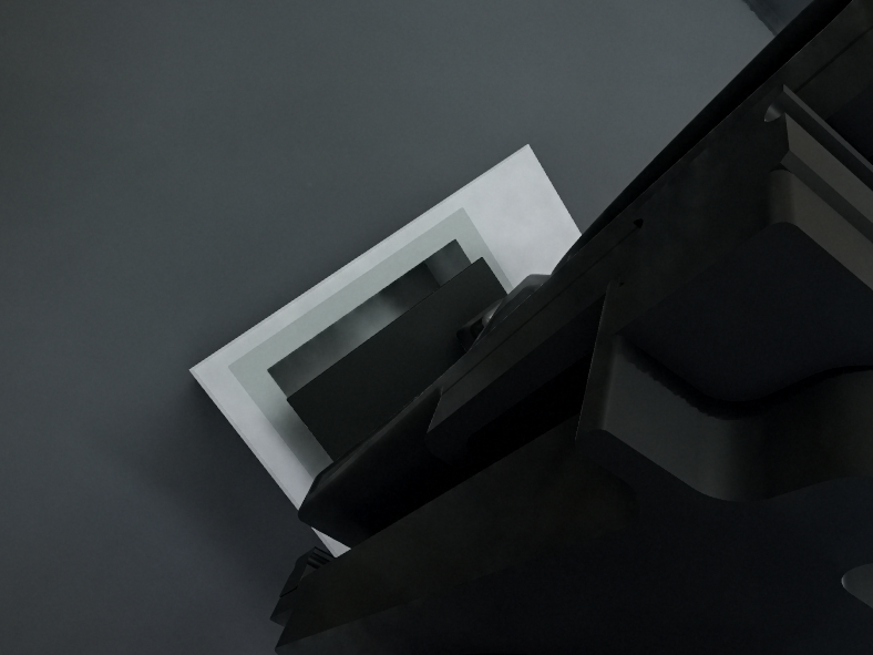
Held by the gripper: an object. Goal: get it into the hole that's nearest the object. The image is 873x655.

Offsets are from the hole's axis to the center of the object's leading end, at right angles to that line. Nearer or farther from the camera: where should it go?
nearer
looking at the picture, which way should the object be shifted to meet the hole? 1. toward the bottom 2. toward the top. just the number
2
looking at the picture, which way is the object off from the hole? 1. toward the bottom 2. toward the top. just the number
1
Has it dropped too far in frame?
Yes
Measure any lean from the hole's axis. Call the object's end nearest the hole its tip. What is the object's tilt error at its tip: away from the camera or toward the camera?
The tip is off by 4° away from the camera.
